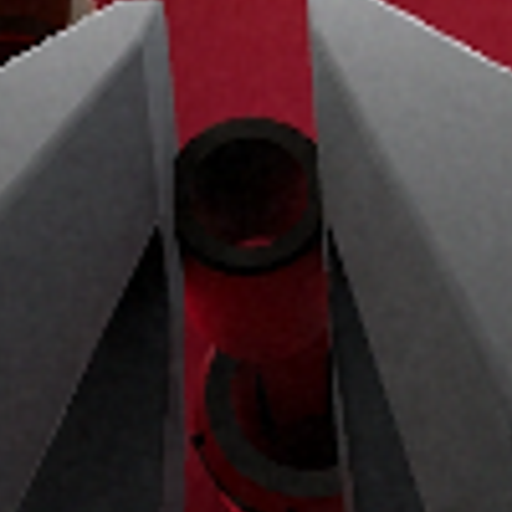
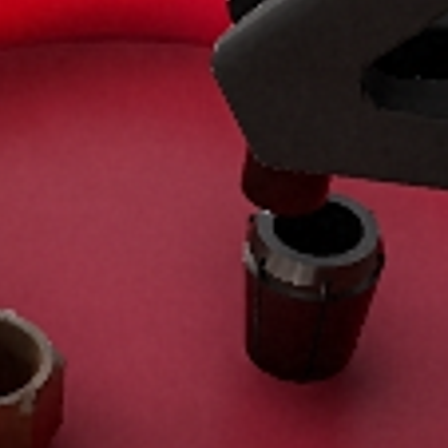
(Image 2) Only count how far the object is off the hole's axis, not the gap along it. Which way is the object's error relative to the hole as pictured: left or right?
Left

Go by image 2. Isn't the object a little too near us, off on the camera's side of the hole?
Yes

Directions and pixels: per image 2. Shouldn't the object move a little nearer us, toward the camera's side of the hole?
No

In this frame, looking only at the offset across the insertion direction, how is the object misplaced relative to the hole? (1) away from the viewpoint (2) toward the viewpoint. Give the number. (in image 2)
2
